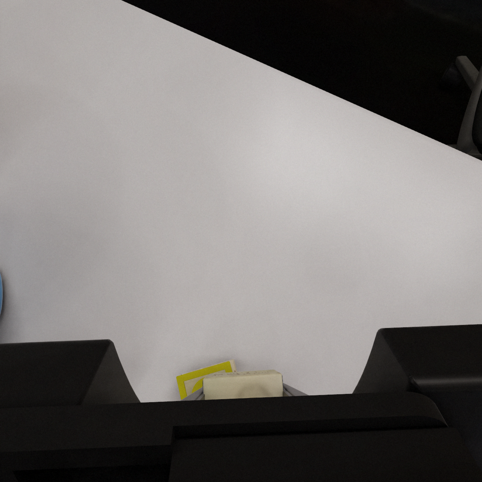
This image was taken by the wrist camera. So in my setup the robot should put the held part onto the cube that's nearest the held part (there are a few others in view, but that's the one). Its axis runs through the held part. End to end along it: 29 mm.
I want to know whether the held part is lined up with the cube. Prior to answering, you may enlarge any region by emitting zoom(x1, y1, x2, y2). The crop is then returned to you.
zoom(90, 222, 350, 482)
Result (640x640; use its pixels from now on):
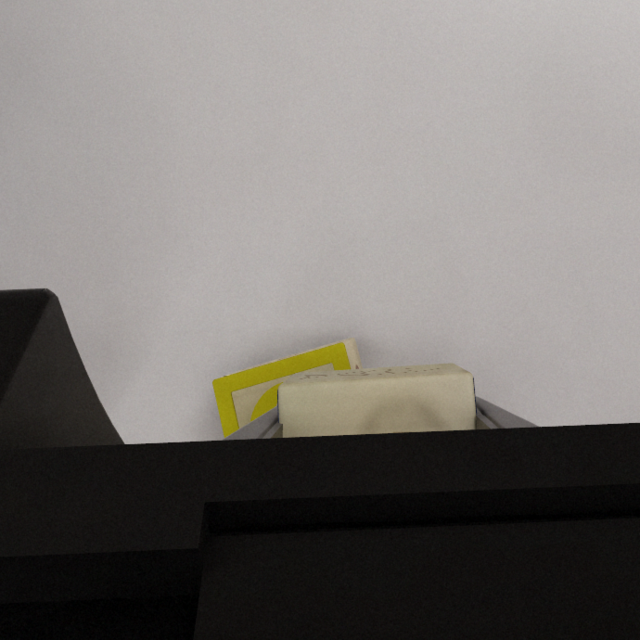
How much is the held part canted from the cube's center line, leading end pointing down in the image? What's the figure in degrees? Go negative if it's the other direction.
1
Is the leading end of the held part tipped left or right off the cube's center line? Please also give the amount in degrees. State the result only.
4° left
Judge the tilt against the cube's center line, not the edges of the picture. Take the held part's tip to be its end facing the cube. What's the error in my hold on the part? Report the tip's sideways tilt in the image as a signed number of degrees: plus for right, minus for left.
-4°
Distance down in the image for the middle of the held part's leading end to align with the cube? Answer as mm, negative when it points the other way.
0.6
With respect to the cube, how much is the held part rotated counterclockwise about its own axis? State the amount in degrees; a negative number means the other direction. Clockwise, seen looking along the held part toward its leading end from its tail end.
-12
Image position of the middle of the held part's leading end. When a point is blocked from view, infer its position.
(379, 456)
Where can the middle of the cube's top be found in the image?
(294, 432)
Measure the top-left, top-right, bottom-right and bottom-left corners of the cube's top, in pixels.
(210, 379), (343, 341), (381, 486), (242, 526)
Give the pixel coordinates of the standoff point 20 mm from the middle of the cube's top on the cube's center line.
(279, 446)
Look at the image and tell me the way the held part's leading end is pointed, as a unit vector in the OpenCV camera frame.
[0.00, 0.28, 0.96]
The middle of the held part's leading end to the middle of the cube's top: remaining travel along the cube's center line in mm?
Can't tell exactly when looking along the axis: about 28 to 50 mm. A side view would help.
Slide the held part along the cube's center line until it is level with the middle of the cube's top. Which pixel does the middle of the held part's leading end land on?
(388, 429)
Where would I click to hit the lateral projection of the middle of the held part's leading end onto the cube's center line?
(266, 458)
